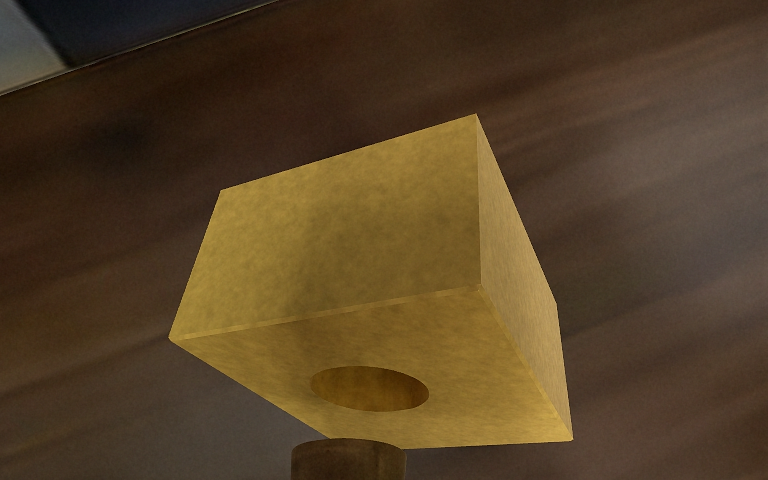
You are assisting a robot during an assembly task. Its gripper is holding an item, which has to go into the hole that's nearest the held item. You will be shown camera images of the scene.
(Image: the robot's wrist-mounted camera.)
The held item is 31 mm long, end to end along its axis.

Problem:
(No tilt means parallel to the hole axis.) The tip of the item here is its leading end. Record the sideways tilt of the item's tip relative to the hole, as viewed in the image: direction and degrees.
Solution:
Left, 4°

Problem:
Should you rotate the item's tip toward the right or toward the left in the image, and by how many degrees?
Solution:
Toward the right, 4°

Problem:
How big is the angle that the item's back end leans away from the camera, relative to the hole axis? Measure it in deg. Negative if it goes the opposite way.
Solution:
0
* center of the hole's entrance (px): [369, 390]
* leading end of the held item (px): [349, 453]
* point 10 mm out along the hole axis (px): [363, 442]
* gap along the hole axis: 12 mm
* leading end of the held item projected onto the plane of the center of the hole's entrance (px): [357, 388]
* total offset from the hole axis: 2 mm
